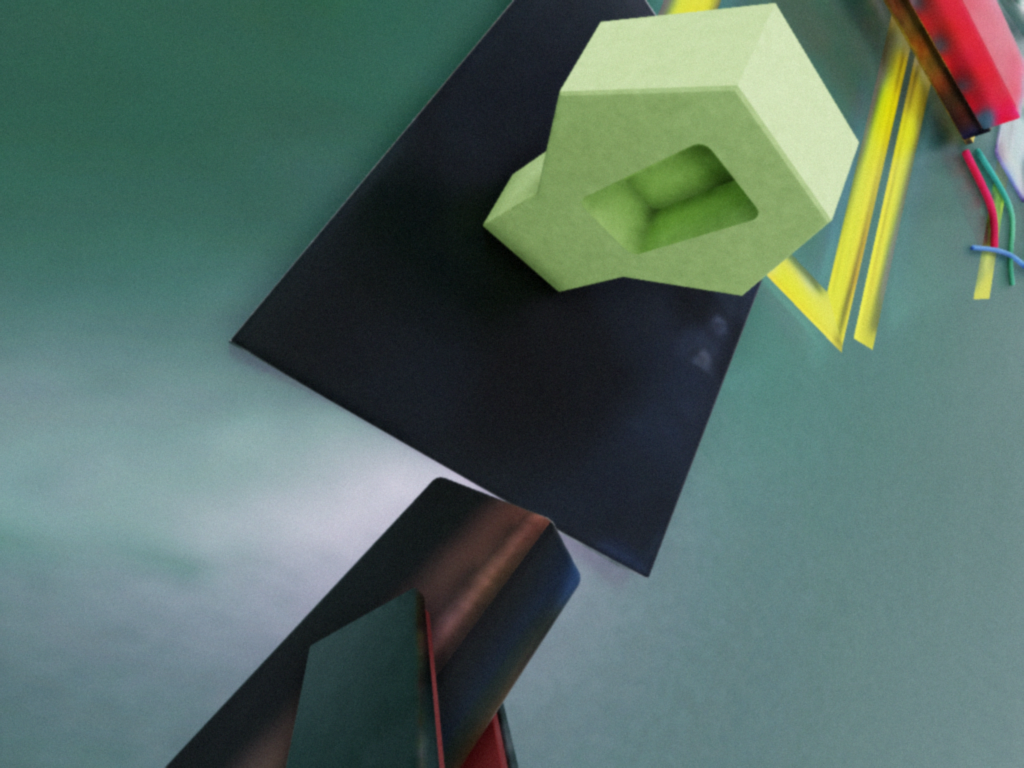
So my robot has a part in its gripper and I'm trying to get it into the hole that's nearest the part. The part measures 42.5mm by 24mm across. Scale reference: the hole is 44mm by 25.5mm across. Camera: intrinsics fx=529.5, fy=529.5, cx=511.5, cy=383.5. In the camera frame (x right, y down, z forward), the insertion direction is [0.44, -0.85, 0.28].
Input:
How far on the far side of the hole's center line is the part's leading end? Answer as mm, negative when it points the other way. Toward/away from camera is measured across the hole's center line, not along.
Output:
21
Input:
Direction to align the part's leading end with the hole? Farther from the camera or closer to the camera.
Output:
Closer
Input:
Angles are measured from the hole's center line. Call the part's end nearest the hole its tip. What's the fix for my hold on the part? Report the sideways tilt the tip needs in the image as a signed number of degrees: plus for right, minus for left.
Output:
-12°
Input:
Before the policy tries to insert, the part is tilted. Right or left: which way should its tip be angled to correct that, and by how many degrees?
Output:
Left, 12 degrees
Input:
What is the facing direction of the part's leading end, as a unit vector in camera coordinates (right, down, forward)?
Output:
[0.60, -0.63, 0.50]
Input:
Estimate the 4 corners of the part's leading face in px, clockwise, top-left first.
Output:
(437, 471), (554, 516), (586, 577), (472, 525)
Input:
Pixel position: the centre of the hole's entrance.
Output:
(661, 208)
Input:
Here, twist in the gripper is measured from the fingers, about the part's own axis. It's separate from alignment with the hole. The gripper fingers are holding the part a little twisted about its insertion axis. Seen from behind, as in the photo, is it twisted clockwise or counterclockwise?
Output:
Clockwise
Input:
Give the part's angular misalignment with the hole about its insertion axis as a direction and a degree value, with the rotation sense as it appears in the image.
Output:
clockwise 16 deg
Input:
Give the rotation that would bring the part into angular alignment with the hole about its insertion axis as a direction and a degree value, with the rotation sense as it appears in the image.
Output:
anticlockwise 16 deg
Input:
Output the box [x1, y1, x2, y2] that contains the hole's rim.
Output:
[577, 139, 763, 256]
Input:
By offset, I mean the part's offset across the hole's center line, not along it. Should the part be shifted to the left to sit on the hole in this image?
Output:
No
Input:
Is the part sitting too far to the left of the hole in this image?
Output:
Yes
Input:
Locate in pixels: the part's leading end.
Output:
(507, 521)
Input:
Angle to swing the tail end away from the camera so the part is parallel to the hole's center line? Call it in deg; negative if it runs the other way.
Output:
16
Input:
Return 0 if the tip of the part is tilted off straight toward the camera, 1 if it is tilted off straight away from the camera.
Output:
1
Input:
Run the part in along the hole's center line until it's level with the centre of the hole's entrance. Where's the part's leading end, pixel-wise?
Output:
(636, 249)
